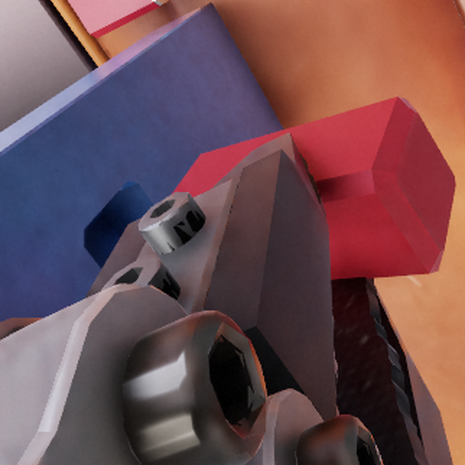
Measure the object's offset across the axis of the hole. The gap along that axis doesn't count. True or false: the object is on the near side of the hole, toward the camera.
True

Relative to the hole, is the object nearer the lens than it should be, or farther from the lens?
Nearer

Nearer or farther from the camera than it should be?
nearer

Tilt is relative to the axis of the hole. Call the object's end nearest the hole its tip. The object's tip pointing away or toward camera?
away

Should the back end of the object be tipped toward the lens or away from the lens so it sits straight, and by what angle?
Away from the lens, 12°

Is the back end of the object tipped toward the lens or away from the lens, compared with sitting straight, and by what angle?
Toward the lens, 12°

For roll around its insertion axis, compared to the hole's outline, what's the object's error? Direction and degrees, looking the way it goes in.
Counterclockwise 7°

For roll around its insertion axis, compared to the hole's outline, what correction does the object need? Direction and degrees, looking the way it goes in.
Clockwise 7°

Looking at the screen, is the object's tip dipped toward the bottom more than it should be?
No

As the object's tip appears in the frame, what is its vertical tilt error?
Tip tilted up

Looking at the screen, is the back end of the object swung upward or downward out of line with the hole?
downward

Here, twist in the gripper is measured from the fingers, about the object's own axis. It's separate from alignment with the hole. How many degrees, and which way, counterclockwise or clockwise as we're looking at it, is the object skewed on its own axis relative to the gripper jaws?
7 degrees counterclockwise

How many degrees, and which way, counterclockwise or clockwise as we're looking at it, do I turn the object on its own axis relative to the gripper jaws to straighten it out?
7 degrees clockwise
